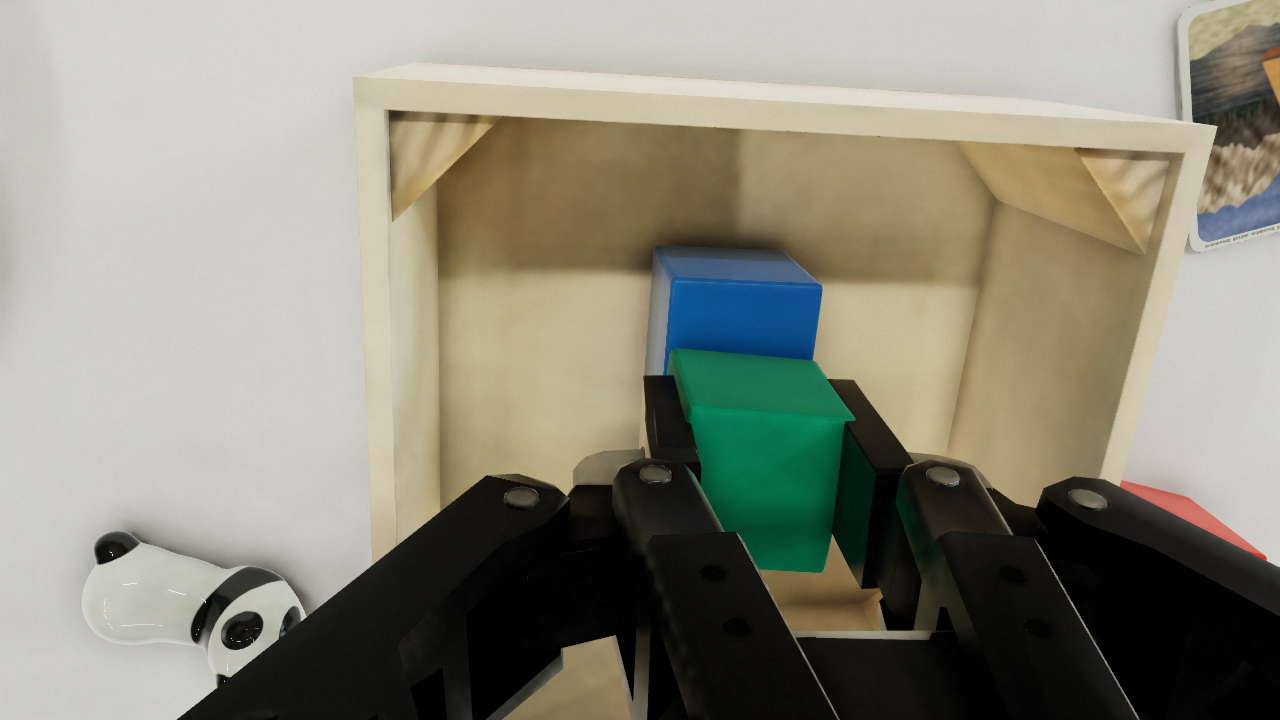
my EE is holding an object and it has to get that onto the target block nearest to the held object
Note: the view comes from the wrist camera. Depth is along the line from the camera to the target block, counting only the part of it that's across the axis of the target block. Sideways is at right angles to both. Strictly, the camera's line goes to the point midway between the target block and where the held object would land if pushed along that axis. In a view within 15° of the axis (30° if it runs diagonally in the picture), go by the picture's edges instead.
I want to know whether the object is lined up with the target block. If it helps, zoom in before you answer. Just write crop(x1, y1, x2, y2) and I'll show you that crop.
crop(550, 160, 1050, 660)
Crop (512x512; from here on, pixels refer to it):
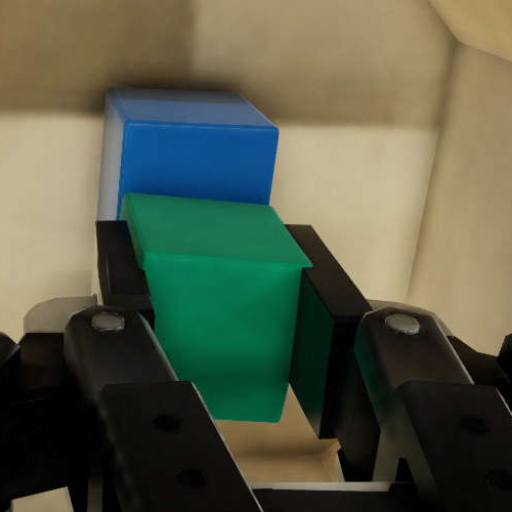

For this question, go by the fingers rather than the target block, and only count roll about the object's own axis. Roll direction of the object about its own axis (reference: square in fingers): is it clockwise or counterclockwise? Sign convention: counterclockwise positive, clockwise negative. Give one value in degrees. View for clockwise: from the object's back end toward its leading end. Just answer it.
-5

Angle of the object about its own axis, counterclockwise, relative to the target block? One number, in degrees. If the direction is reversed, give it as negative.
-3

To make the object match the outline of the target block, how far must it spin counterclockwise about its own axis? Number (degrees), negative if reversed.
3

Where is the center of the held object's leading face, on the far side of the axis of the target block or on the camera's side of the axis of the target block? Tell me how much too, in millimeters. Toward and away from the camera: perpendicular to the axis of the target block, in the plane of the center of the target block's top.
1.0 mm to the camera's side

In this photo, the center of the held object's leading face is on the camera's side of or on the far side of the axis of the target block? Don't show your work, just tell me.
camera's side

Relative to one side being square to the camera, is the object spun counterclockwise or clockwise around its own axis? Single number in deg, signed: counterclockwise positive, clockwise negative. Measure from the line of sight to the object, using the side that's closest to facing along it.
-29

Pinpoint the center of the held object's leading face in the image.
(186, 271)

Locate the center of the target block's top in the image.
(187, 274)

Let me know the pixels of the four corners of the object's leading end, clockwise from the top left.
(123, 191), (274, 205), (245, 345), (102, 334)

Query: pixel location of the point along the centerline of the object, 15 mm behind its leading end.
(201, 306)

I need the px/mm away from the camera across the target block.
4.6

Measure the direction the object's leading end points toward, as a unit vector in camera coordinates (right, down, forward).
[-0.08, -0.35, 0.93]

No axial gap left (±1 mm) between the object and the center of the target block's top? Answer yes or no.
yes

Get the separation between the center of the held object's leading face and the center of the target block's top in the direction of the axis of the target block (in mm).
0.7

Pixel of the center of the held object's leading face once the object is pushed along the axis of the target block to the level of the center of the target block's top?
(186, 269)
